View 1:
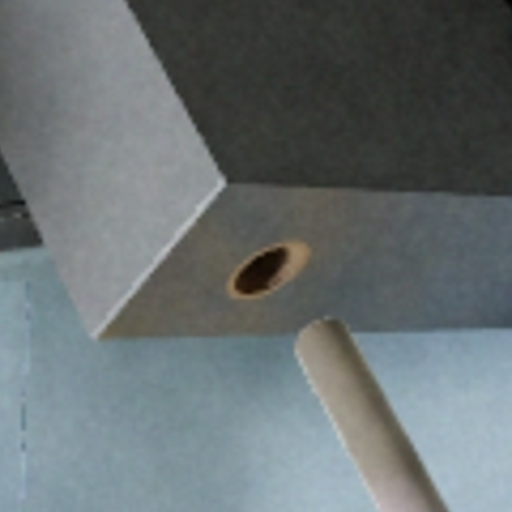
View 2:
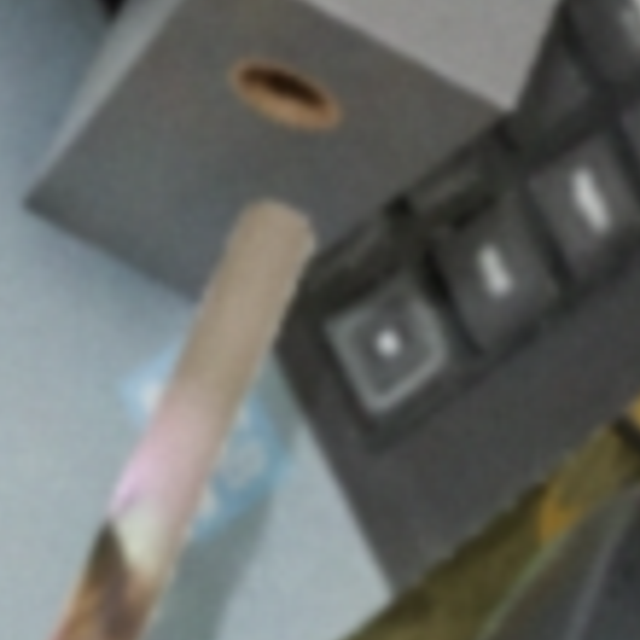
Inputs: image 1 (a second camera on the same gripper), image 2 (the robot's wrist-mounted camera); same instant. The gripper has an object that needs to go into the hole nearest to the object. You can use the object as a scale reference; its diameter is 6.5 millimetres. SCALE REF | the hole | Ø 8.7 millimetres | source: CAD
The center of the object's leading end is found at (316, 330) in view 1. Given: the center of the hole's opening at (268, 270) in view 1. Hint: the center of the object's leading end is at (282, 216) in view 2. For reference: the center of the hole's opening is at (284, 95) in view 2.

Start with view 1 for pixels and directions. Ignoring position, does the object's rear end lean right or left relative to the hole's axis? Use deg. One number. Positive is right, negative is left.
-0.5
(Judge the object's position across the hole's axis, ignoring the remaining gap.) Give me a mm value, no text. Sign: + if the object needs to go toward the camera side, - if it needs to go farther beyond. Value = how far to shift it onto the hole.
-4.3
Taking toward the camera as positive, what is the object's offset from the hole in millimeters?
4.3 mm
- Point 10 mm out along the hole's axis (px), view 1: (307, 340)
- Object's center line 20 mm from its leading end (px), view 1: (400, 484)
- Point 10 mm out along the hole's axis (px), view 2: (241, 189)
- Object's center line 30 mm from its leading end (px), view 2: (142, 534)
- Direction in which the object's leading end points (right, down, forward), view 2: [0.42, -0.78, 0.46]
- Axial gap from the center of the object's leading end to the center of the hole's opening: 11.4 mm
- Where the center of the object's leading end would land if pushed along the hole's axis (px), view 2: (331, 107)
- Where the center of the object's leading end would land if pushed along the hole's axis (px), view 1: (271, 249)
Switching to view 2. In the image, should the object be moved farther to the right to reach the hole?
No
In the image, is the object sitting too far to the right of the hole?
Yes
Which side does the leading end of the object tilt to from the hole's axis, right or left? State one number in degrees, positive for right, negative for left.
-0.2
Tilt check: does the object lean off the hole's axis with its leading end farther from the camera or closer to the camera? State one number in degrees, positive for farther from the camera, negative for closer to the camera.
+0.9
